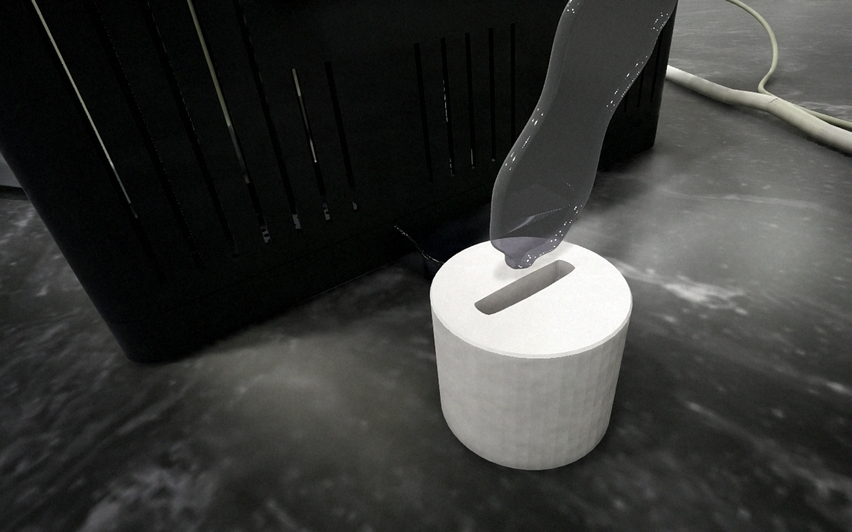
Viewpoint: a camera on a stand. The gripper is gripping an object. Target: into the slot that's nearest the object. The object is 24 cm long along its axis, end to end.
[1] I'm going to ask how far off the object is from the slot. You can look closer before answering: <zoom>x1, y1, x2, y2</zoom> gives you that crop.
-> <zoom>320, 0, 740, 420</zoom>
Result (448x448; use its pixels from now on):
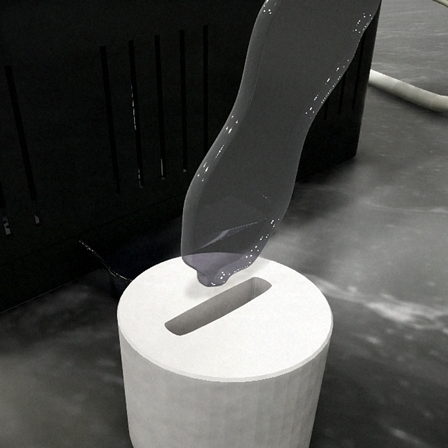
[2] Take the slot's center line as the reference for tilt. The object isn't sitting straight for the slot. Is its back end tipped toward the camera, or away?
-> Away
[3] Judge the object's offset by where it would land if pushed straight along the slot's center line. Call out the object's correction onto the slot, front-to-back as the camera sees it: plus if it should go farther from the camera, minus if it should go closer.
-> -4 mm
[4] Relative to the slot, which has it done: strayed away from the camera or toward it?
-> away
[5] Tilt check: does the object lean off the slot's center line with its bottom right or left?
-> Left
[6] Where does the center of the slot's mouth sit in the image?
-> (220, 304)
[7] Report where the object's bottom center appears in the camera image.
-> (208, 285)
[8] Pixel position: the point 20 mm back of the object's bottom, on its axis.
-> (248, 193)
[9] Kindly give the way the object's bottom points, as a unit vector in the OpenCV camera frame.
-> [-0.29, 0.86, 0.41]
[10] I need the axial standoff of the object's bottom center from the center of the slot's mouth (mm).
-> 2
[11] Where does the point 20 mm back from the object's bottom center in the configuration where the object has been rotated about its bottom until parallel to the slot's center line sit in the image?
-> (211, 194)
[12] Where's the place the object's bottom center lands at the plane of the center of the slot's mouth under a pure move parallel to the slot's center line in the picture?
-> (208, 293)
